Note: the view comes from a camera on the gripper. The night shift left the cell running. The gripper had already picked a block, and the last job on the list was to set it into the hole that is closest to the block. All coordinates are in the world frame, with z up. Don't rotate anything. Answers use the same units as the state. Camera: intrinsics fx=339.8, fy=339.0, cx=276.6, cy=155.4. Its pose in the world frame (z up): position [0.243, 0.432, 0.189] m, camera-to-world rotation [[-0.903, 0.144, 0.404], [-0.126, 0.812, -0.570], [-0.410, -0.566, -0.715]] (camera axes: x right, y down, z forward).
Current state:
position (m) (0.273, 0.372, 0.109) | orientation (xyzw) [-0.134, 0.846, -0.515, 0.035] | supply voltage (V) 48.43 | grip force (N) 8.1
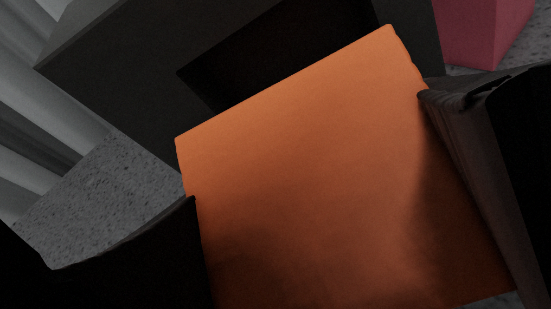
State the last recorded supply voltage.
48.43 V
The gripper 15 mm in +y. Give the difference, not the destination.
(0.000, 0.015, 0.000)
